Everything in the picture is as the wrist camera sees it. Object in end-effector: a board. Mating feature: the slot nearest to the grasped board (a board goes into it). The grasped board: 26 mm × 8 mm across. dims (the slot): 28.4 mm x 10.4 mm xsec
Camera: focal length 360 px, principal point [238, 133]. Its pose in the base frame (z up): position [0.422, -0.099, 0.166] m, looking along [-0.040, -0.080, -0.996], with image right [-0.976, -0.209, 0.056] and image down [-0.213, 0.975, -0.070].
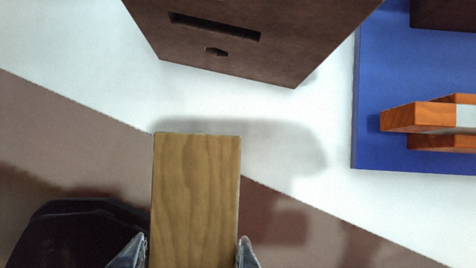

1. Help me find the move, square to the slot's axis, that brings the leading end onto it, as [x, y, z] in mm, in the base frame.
[2.2, 0.0, 2.1]
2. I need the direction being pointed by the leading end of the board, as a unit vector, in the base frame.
[0.16, -0.98, 0.10]
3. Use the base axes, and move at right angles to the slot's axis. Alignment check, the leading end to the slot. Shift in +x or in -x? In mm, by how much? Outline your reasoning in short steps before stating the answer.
Move right ≈ -2.4 mm, along [-1.00, 0.00, -0.08]
Move away from the camera ≈ -2.0 mm, along [0.08, 0.00, -1.00]
x: -2.4 × -1.0 + -2.0 × 0.08 = 2.2 mm
Answer: 2.2 mm +x
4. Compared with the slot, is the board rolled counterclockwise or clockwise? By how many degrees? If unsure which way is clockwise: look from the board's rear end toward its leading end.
6° counterclockwise
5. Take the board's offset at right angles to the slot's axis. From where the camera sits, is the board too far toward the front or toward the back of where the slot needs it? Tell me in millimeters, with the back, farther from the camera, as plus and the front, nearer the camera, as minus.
+2.0 mm
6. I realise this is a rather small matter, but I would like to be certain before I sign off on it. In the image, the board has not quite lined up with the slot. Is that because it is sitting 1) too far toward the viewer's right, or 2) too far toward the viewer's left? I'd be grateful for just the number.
1
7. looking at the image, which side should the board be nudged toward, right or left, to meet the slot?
left
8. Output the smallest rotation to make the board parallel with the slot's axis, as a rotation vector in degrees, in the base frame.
[6, 0, -9]
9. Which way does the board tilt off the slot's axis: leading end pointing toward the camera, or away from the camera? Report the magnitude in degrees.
5° toward
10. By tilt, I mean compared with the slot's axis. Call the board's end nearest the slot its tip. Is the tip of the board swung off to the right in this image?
No.
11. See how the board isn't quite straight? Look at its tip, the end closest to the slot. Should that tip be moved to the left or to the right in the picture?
Right
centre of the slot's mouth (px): [214, 27]
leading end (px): [199, 133]
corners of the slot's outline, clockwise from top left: [166, 10], [261, 32], [258, 43], [171, 24]
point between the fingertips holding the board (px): [191, 254]
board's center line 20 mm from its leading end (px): [196, 198]
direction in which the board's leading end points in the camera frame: [0.05, -1.00, -0.03]
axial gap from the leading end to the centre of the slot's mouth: 32.5 mm
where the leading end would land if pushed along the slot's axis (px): [221, 31]
